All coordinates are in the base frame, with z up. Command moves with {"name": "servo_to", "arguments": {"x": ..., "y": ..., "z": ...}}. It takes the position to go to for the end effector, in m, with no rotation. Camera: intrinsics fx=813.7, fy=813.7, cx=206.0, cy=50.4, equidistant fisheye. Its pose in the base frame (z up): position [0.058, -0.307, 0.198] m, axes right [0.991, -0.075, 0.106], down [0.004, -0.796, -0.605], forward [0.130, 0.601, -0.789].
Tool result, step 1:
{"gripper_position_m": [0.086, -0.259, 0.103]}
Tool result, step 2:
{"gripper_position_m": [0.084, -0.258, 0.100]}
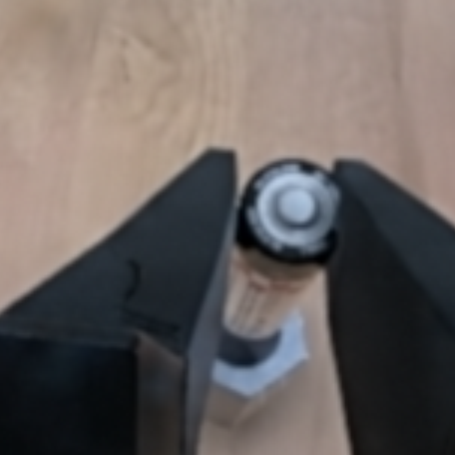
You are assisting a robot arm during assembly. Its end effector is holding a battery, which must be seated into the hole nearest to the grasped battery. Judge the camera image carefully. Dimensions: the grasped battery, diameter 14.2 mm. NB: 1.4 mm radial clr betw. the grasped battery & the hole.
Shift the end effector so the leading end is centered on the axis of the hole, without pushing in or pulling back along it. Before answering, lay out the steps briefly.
Now at [0.084, -0.258, 0.100]
Move by [0.002, 0.002, 0.000]
x: 0.084 + 0.002 = 0.086
y: -0.258 + 0.002 = -0.256
z: 0.100 + 0.000 = 0.100
Answer: {"name": "servo_to", "arguments": {"x": 0.086, "y": -0.256, "z": 0.100}}

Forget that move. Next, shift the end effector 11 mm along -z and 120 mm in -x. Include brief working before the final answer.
Now at [0.084, -0.258, 0.100]
Move by [-0.120, 0.000, -0.011]
x: 0.084 - 0.120 = -0.036
y: -0.258 + 0.000 = -0.258
z: 0.100 - 0.011 = 0.089
Answer: {"name": "servo_to", "arguments": {"x": -0.036, "y": -0.258, "z": 0.089}}

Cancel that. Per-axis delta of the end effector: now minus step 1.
[-0.002, 0.001, -0.003]

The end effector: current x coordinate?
0.084
